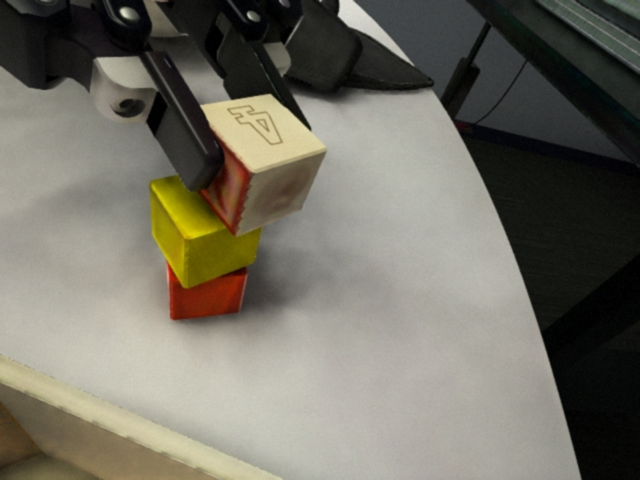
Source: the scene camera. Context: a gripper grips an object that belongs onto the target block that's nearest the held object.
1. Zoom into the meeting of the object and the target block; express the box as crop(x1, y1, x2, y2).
crop(70, 80, 370, 380)
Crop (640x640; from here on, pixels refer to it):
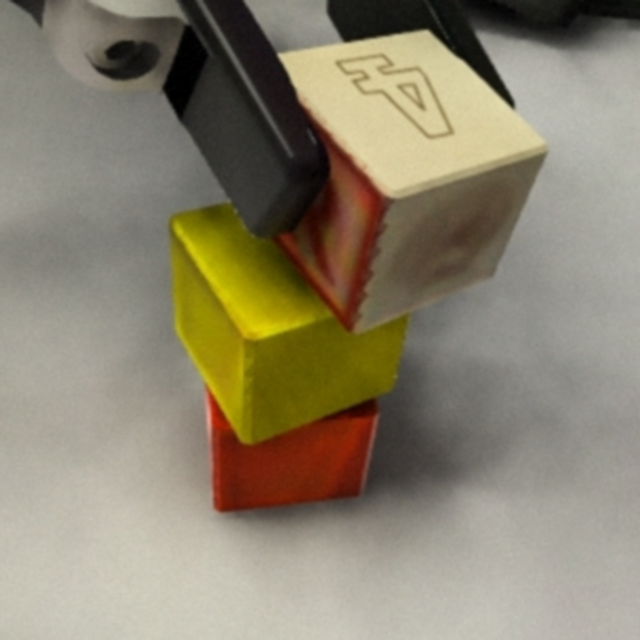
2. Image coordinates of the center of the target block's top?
[295, 248]
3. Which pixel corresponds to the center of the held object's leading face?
[374, 244]
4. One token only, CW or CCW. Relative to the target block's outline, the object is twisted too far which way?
CCW
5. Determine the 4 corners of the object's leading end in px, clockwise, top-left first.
[243, 208], [392, 165], [496, 278], [352, 341]
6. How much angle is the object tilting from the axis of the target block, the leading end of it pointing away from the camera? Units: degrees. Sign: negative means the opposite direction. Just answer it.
+4
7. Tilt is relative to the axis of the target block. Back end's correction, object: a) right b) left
b
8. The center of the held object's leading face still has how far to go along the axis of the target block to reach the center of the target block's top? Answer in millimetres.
4 mm
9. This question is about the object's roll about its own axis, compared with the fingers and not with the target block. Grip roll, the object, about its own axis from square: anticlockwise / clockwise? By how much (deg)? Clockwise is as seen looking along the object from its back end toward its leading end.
0°
